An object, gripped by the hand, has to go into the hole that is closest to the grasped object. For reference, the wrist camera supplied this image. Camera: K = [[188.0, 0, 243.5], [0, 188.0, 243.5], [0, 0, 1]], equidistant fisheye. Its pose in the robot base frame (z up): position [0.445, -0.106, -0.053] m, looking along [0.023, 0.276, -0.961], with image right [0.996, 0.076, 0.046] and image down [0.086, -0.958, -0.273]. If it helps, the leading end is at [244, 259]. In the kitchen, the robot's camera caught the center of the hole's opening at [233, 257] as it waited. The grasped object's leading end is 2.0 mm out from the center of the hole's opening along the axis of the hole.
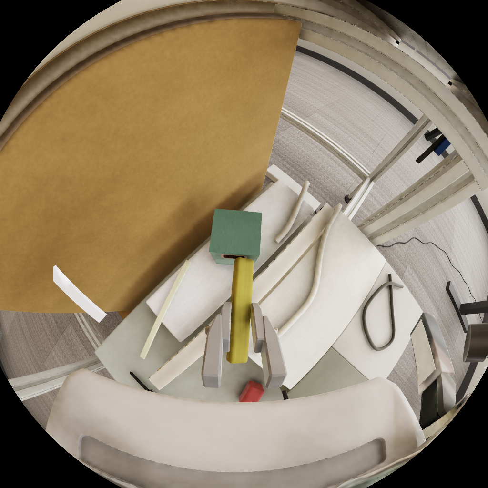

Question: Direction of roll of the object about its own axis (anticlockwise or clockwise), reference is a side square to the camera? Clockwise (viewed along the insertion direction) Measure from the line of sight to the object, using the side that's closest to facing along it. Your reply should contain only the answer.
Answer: Clockwise
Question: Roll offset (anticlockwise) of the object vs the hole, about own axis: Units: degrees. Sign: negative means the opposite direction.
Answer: -23
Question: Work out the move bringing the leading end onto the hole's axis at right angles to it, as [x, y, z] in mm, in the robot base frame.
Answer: [-10.8, 0.0, -3.6]
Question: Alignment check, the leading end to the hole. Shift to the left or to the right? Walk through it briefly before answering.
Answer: Leading end at [244, 259], hole at [233, 257]
Gap along the axis ≈ 2.0 mm
Pushed straight in, it lands at [244, 257]
Its miss has a component of 10.4 px to the right
Scale that way ≈ 0.96 px/mm
Offset = 10.4 / 0.96 = 10.8 mm
Answer: Left
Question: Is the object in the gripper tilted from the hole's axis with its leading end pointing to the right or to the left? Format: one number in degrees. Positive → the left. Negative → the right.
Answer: 0
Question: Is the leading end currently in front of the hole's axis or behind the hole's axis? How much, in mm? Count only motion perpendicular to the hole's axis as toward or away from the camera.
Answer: Unclear from this view: probably between 13.0 mm in front and 9.0 mm behind. I'd look again from closer, or from another side.
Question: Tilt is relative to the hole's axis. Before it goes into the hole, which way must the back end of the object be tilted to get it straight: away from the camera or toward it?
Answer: The back end must be tilted 5° away from the camera.
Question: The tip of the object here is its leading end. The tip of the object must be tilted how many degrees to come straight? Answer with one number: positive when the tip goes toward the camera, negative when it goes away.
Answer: +5°
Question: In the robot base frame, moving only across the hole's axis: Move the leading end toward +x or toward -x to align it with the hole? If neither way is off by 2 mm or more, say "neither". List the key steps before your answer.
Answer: Move to the right ≈ -10.8 mm, along [1.00, 0.00, 0.00]
Move away from the viewer ≈ 3.6 mm, along [0.00, 0.00, -1.00]
x: -10.8 × 1.0 + 3.6 × 0.0 = -10.8 mm
Answer: -x
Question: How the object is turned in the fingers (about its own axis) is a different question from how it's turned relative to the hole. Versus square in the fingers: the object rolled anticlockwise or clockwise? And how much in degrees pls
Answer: 21 degrees clockwise
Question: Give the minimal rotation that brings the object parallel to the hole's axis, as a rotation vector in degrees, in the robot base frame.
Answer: [5, 0, 0]
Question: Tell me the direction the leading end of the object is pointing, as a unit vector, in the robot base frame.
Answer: [0.00, 1.00, -0.08]
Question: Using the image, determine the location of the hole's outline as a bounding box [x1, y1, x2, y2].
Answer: [222, 254, 245, 259]
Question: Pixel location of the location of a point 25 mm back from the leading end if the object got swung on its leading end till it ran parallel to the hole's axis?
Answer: [242, 283]
